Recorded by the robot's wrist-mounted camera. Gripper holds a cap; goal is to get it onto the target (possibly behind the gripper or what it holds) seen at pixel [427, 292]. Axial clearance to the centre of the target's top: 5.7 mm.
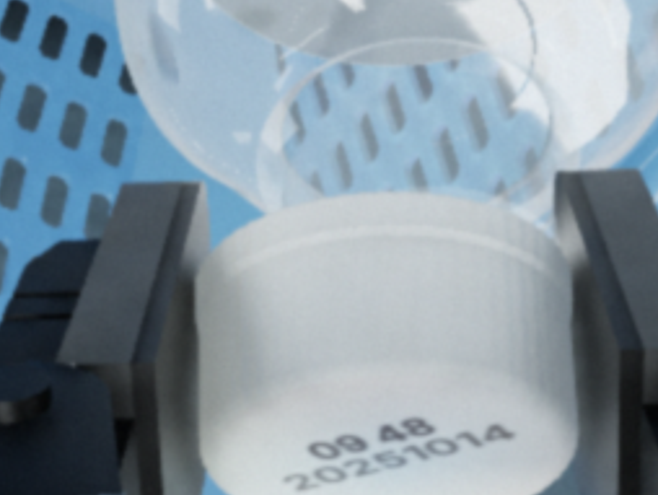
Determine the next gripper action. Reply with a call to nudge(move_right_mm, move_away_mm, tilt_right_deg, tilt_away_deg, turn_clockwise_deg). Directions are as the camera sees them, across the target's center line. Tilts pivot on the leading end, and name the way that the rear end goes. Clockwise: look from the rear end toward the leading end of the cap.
nudge(3.7, 6.5, 1, -15, 0)

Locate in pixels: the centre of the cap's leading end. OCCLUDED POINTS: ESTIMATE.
(382, 290)

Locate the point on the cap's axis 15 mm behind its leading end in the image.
(389, 463)

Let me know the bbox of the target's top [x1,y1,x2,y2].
[282, 185, 572, 389]

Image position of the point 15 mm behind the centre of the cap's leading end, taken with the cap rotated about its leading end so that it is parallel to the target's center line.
(389, 436)

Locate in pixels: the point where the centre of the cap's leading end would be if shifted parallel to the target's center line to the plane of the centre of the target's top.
(380, 240)
